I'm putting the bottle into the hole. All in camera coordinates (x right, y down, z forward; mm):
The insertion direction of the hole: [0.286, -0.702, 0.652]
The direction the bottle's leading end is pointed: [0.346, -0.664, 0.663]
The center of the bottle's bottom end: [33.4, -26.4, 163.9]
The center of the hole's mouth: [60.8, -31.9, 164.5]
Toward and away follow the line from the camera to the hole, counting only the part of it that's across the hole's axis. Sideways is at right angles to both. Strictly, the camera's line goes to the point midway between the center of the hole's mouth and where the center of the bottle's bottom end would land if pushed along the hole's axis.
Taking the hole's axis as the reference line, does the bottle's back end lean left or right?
Left
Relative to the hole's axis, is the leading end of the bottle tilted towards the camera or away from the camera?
Away
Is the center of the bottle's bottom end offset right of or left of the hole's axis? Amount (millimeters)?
Left, 25.2 mm
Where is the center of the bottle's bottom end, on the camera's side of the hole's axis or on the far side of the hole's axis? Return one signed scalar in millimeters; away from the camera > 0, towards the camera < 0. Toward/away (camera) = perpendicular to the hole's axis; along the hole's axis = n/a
+1.6
